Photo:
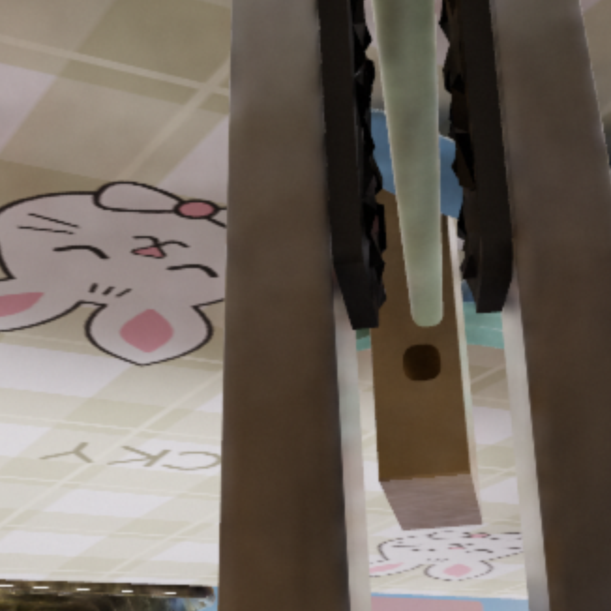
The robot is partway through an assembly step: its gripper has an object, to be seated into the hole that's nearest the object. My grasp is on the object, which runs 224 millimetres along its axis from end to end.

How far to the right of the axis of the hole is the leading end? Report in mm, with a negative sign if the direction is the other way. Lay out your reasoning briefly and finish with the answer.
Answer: Leading end at [427, 313], hole at [421, 362]
Gap along the axis ≈ 17.7 mm
Pushed straight in, it lands at [436, 350]
Its miss has a component of 17.0 px to the right
Scale that way ≈ 5.89 px/mm
Offset = 17.0 / 5.89 = 2.9 mm
=> 2.9
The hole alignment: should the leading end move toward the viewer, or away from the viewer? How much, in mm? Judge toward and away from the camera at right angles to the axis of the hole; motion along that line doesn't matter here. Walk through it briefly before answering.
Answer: Leading end at [427, 313], hole at [421, 362]
Gap along the axis ≈ 17.7 mm
Pushed straight in, it lands at [436, 350]
Its miss has a component of 8.4 px away from the viewer
Scale that way ≈ 5.65 px/mm
Offset = 8.4 / 5.65 = 1.5 mm
=> toward, 1.5 mm
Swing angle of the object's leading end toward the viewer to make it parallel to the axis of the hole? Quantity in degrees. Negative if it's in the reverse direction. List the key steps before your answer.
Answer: If it were straight, the object would be seen about 21° from end-on
It's seen about 20° from end-on
Its back end leans 21 - 20 = 1° toward the viewer, so its leading end points away from the viewer
=> 1
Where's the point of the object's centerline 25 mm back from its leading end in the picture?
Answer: [422, 253]
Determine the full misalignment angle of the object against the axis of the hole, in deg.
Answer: 3°
